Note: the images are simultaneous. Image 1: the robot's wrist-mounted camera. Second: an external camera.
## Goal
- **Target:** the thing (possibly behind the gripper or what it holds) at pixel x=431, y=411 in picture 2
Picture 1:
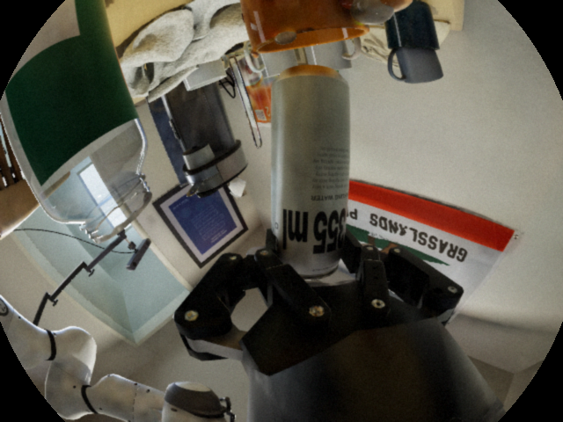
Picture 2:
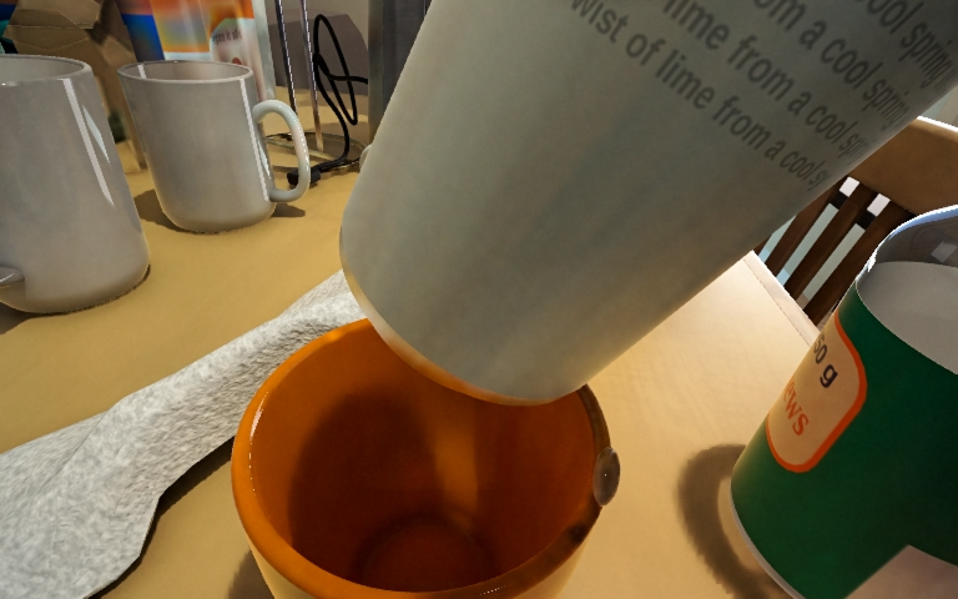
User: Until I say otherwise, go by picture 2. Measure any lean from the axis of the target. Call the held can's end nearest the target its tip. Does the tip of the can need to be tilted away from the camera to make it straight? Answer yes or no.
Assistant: no
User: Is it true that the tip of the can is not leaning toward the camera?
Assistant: Yes
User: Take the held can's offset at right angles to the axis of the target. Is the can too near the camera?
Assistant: No
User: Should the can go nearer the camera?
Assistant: Yes
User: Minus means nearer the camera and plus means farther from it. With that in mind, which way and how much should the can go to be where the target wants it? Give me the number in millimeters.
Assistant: -5 mm
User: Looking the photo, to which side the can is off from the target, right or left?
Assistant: Right
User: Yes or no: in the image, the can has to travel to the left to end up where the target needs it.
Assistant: Yes
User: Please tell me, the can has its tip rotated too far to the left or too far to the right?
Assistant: Too far to the left.
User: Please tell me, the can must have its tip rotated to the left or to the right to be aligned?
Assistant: To the right.
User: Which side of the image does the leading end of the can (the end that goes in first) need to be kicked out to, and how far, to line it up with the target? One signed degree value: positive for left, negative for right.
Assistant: -25°
